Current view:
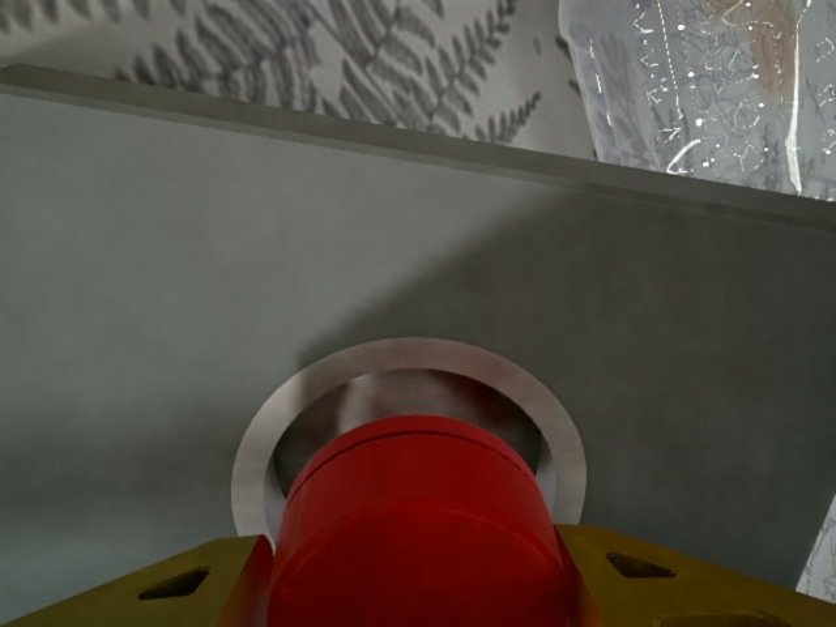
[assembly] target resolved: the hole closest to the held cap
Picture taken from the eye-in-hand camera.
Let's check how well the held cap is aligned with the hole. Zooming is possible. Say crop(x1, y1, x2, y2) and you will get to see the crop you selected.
crop(100, 117, 610, 627)
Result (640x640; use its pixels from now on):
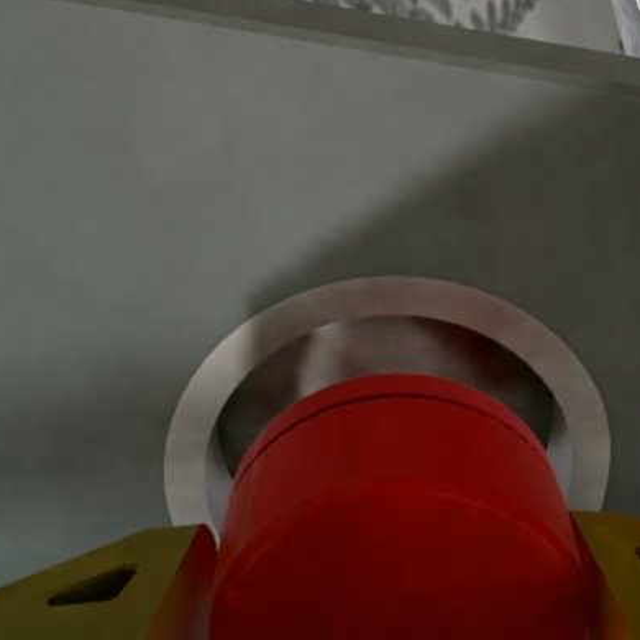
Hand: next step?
It's lined up and straight, so slide it straight in.
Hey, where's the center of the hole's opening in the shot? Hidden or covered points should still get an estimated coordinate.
(391, 482)
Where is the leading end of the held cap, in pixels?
(395, 518)
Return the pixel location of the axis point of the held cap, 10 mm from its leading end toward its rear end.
(399, 593)
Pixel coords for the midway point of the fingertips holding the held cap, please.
(392, 561)
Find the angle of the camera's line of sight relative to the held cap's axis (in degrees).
36°
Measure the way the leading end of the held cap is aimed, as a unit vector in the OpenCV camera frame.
[-0.04, -0.36, 0.93]
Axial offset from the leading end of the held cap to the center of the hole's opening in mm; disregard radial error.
5.7 mm
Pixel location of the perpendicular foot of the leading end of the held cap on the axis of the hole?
(393, 519)
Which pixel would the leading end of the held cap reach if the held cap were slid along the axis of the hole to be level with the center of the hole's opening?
(393, 481)
